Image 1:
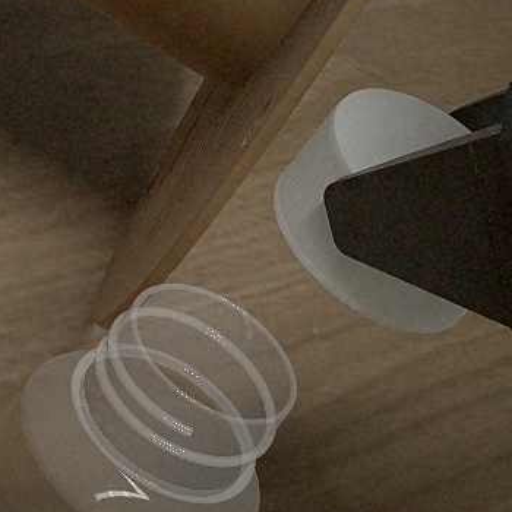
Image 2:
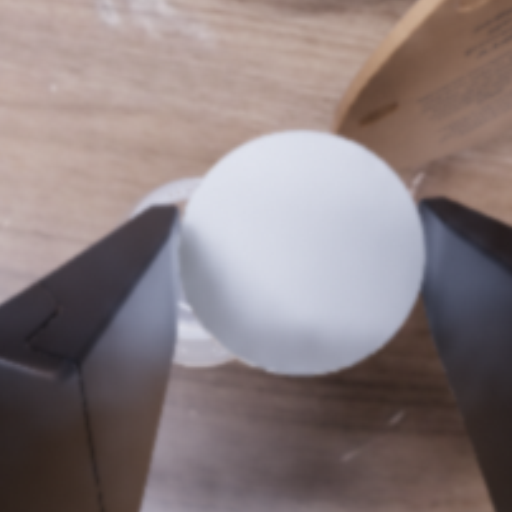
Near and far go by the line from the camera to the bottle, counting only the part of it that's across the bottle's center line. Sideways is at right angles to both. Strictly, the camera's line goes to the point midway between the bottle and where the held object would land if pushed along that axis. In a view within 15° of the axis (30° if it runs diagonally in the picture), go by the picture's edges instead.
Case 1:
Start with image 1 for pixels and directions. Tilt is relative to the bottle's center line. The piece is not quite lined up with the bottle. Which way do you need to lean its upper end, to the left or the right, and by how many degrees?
To the left, 2°
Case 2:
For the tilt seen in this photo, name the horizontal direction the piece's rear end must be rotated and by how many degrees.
Left, 2°
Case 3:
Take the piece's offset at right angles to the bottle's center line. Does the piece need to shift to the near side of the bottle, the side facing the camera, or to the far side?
near
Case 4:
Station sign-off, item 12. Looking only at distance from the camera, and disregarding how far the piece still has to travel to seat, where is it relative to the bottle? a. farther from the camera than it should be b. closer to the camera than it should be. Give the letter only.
a
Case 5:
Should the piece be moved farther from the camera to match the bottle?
No
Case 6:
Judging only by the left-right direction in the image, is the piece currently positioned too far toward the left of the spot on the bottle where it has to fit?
No
